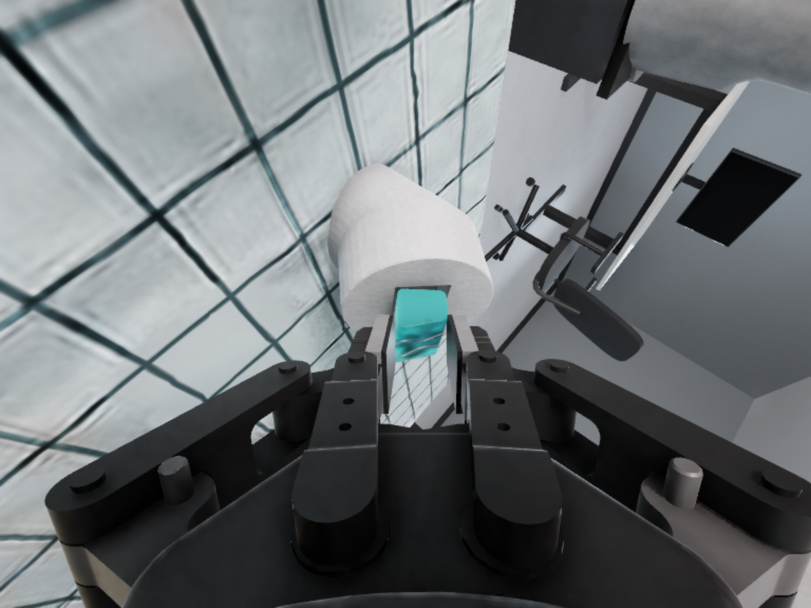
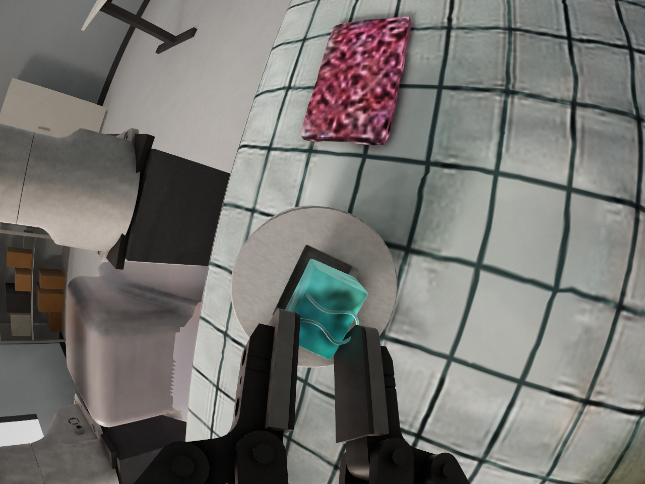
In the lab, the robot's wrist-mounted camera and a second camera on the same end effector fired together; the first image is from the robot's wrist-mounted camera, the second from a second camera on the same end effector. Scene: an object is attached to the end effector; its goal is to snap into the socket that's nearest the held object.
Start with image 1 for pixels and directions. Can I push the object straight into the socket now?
Not yet. Swing the object's tail end 5° right and 4° to the far side, pivoting on its leading end. Move the object 1.7 mm to the far side. Then slide it straight in.
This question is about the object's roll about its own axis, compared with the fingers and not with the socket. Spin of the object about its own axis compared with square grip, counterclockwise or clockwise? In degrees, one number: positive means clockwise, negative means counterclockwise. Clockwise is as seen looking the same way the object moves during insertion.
8
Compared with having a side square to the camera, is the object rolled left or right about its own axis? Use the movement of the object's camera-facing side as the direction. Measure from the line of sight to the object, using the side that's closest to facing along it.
Right
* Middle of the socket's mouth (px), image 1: (418,307)
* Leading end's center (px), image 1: (417,308)
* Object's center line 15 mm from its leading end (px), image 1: (419,338)
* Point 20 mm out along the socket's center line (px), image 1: (425,347)
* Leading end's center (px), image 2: (316,298)
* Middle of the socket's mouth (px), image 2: (315,293)
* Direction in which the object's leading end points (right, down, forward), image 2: [-0.17, -0.21, 0.96]
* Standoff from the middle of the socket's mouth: 1.8 mm
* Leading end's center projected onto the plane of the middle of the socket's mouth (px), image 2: (316,297)
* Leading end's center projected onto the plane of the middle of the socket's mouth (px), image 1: (416,305)
